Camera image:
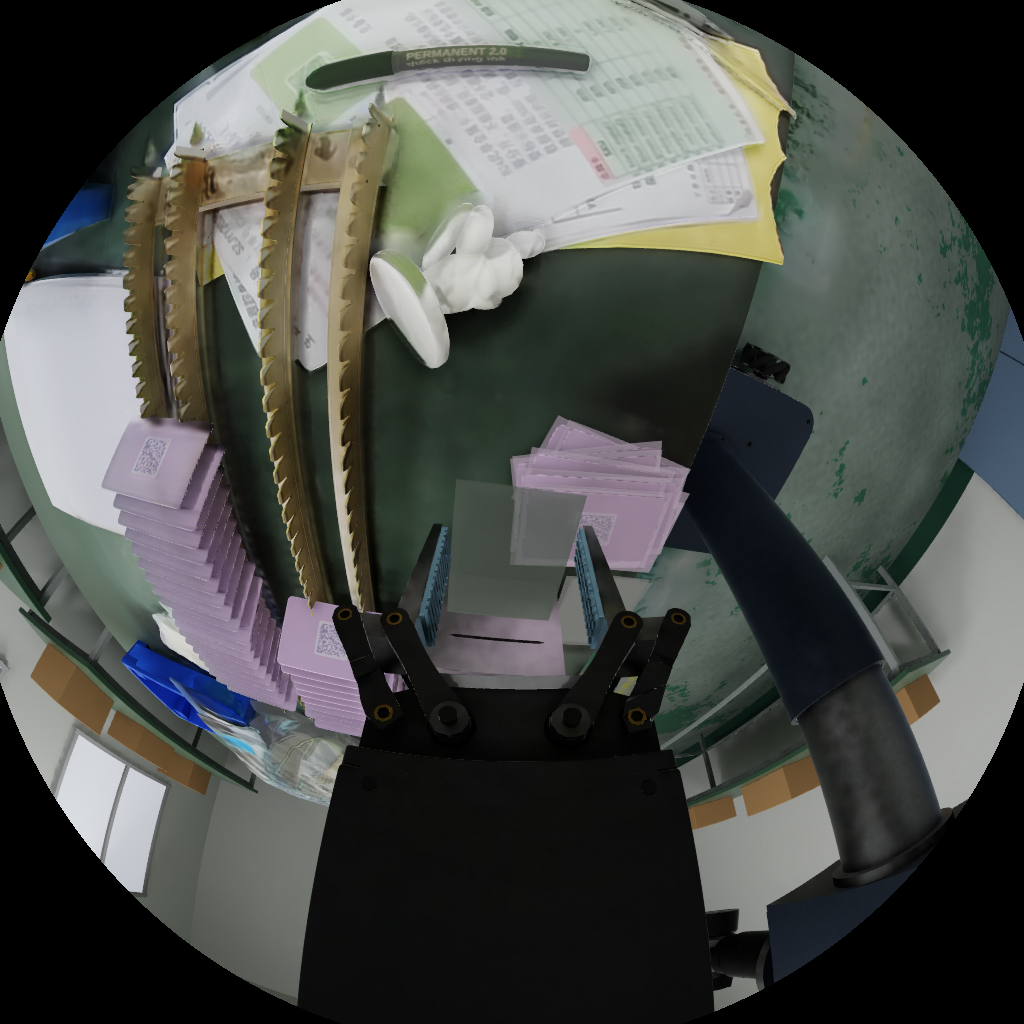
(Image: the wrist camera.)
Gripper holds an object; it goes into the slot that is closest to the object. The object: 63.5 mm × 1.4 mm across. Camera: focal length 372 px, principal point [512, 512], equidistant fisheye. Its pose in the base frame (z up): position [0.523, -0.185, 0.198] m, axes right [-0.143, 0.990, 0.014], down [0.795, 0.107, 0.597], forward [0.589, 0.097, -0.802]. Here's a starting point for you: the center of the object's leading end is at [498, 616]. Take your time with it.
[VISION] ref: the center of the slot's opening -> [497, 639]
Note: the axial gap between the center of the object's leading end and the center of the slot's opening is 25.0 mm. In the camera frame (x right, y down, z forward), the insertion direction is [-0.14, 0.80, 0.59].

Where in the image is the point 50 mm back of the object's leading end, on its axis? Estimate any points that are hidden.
[510, 554]

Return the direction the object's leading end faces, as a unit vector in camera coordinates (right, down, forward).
[-0.15, 0.84, 0.52]

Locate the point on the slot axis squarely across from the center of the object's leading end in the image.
[502, 617]

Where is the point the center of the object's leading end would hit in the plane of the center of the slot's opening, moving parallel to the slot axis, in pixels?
[494, 638]

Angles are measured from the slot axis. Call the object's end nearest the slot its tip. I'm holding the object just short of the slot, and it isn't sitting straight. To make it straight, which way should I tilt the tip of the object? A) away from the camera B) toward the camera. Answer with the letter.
A

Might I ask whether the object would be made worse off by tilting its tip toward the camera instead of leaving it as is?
Yes

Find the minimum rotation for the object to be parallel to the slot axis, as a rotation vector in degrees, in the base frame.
[0, 4, 0]

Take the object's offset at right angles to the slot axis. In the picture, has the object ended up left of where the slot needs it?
Yes

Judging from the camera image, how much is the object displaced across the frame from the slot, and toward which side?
2.3 mm toward the left

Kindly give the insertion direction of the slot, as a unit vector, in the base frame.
[1.00, 0.00, 0.00]
